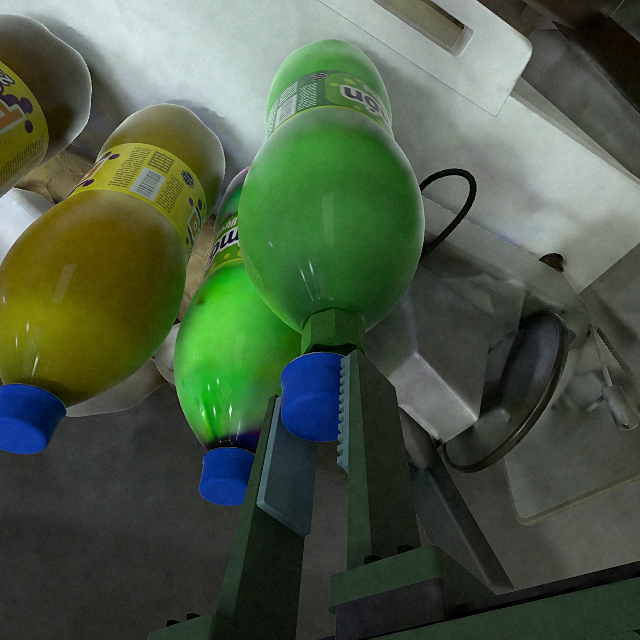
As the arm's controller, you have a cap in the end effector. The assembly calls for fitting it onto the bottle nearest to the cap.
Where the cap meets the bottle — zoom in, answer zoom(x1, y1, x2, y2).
zoom(250, 310, 410, 470)
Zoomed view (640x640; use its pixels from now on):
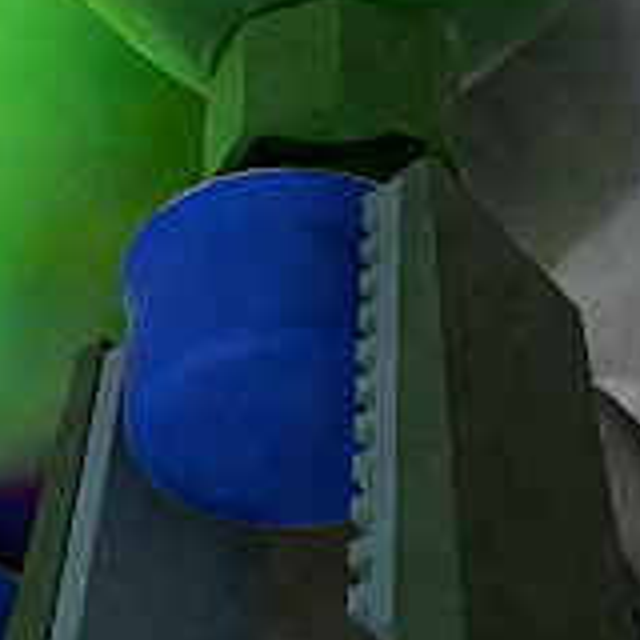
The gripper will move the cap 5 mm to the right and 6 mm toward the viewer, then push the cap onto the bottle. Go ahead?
Yes. It's already straight, so go ahead.
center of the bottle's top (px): (336, 198)
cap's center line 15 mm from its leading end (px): (291, 411)
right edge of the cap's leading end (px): (454, 276)
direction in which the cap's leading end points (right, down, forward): [-0.02, -0.68, 0.73]
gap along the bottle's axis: 5 mm
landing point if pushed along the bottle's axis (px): (288, 243)
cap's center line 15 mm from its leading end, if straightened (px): (288, 410)
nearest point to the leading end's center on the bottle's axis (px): (337, 234)
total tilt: 1°
